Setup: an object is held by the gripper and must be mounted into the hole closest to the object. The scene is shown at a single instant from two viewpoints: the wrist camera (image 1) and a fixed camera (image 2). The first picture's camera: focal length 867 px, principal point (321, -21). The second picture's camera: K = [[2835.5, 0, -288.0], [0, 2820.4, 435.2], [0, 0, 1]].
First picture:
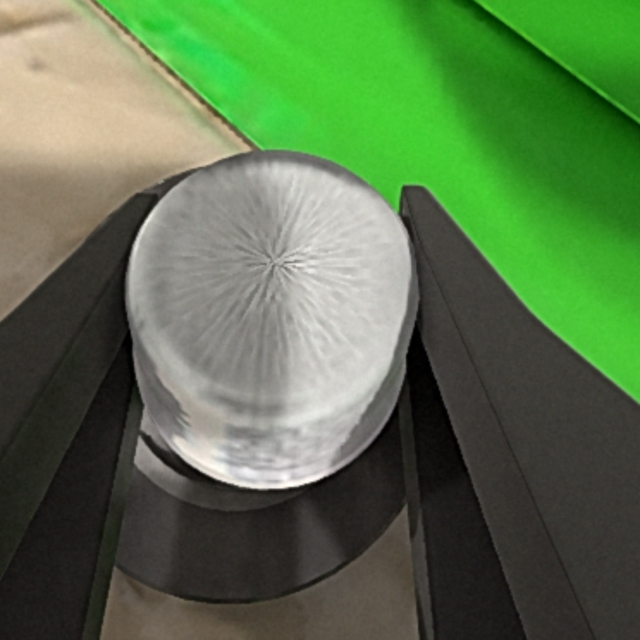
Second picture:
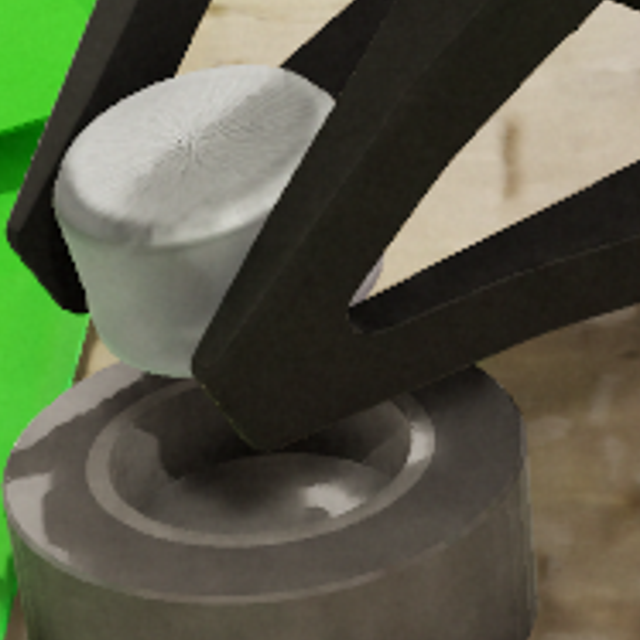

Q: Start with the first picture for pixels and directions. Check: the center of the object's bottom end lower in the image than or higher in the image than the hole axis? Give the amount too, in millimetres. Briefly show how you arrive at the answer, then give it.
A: Leading end at (272, 340), hole at (241, 351)
Gap along the axis ≈ 18.5 mm
Pushed straight in, it lands at (269, 373)
Its miss has a component of 21.7 px toward the bottom of the picture
Scale that way ≈ 7.9 px/mm
Offset = 21.7 / 7.9 = 2.7 mm
Final answer: 2.7 mm lower
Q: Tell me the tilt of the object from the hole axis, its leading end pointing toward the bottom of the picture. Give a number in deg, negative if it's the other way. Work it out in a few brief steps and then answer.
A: Leading end at (272, 340)
10 mm back along its center line: (273, 299)
If it were straight, that would be at (273, 318)
The difference has a component of 19.4 px toward the top of the picture
At about 9.5 px/mm, that's 19.4 / 9.5 = 2.0 mm
Its top leans asin(2.0 / 10) = 12° that way, so its leading end points toward the bottom of the picture
Final answer: 12
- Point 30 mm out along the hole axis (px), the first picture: (238, 287)
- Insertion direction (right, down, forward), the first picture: [-0.06, 0.58, 0.81]
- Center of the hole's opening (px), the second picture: (257, 450)
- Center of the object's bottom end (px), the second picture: (237, 280)
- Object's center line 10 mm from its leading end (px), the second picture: (211, 206)
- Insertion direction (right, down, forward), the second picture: [0.20, 0.85, 0.49]
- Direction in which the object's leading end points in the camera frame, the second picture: [0.37, 0.74, 0.55]
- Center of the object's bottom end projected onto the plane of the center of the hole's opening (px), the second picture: (256, 427)
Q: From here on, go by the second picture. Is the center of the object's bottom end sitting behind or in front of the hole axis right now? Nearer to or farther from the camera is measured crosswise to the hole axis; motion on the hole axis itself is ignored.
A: Behind
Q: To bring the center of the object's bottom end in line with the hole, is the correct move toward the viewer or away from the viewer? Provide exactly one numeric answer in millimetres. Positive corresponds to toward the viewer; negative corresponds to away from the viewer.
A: 4.8
